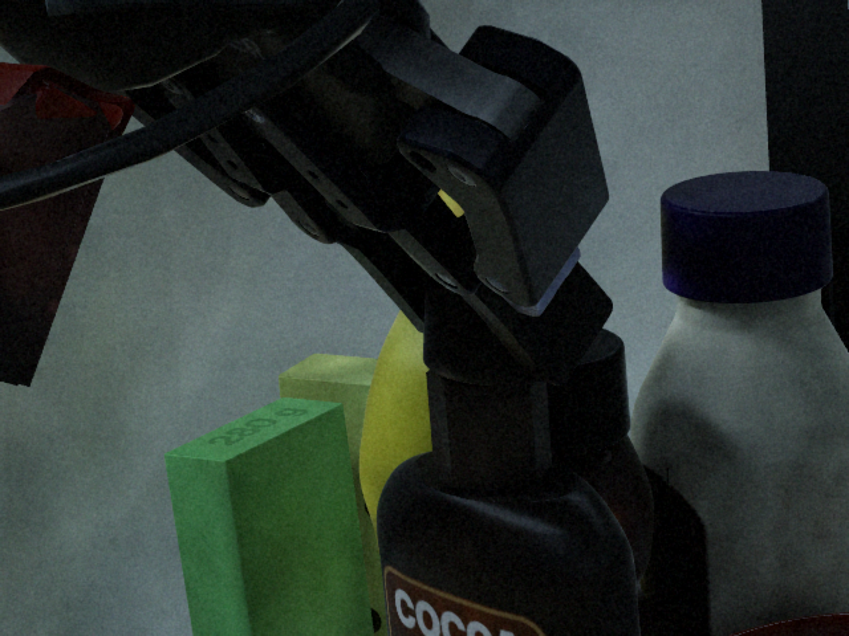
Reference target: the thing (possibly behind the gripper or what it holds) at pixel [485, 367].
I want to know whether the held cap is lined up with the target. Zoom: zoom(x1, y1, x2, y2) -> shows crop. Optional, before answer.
zoom(390, 280, 650, 540)
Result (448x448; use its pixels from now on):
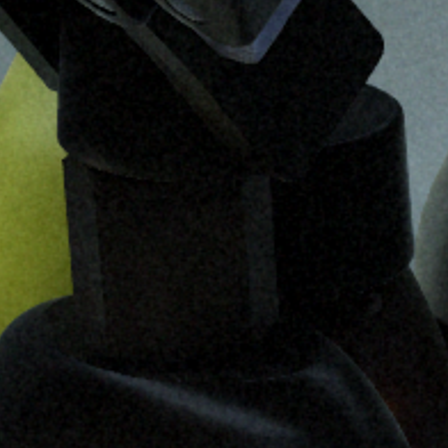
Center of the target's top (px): (165, 151)
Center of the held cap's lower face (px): (180, 142)
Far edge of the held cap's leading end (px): (177, 100)
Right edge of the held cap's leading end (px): (305, 146)
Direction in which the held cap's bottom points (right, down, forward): [-0.04, 0.94, 0.33]
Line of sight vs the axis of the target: 72 deg
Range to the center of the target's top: 56.2 cm
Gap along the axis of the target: 2 mm
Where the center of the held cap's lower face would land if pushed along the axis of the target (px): (181, 158)
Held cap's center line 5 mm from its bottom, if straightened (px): (177, 103)

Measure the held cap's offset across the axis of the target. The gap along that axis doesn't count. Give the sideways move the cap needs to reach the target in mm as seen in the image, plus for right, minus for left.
-2 mm

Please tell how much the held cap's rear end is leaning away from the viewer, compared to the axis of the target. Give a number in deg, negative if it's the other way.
-2

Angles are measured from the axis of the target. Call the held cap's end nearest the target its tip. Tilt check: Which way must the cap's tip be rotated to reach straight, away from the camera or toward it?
The tip must be rotated 2° toward the camera.

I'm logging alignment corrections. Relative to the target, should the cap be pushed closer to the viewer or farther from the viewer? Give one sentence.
It should be pushed farther from the viewer.

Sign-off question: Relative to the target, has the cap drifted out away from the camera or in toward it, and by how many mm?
In toward the camera, 3 mm

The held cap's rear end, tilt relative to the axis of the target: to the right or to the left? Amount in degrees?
6 deg right

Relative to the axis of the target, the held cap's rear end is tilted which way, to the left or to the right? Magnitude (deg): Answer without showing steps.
6 deg right
